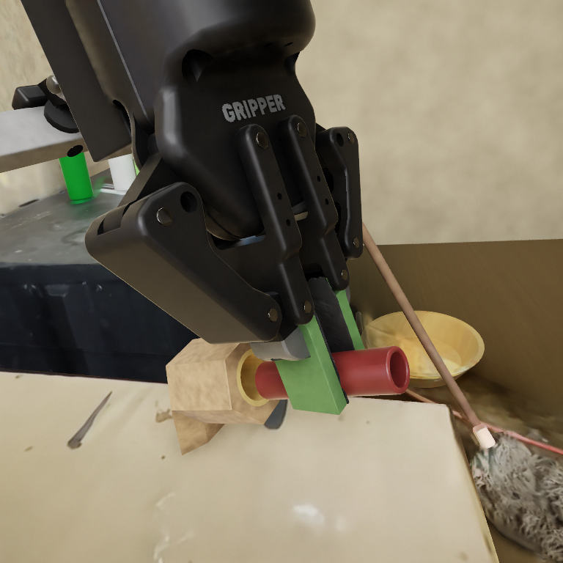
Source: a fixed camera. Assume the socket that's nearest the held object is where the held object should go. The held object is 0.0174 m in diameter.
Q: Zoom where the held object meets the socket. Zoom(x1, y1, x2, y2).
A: zoom(220, 290, 410, 480)
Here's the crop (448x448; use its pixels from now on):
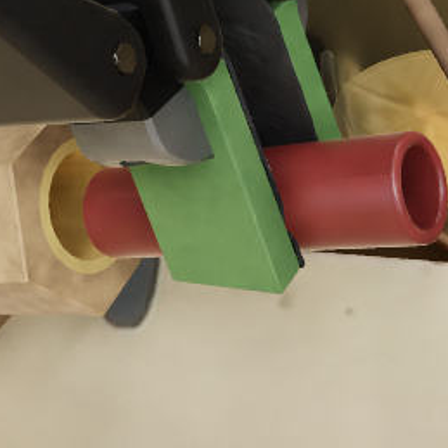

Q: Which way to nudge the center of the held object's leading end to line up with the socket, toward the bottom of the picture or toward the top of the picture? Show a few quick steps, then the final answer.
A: Leading end at (112, 211), socket at (88, 203)
Gap along the axis ≈ 5.7 mm
Pushed straight in, it lands at (90, 213)
Its miss has a component of 9.4 px toward the bottom of the picture
Scale that way ≈ 5.21 px/mm
Offset = 9.4 / 5.21 = 1.8 mm
So: up

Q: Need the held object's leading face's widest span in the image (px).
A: 93 px

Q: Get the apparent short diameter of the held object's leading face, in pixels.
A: 62 px

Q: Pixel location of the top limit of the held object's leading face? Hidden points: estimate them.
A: (109, 165)

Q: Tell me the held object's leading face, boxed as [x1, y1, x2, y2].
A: [80, 165, 142, 258]

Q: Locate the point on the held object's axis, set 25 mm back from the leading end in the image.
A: (214, 203)

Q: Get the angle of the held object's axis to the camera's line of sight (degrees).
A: 47 degrees

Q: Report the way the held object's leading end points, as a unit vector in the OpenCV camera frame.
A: [-0.75, 0.19, 0.63]

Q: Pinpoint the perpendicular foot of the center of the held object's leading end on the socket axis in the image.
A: (109, 202)

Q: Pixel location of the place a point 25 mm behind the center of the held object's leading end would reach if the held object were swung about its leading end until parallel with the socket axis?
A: (215, 205)
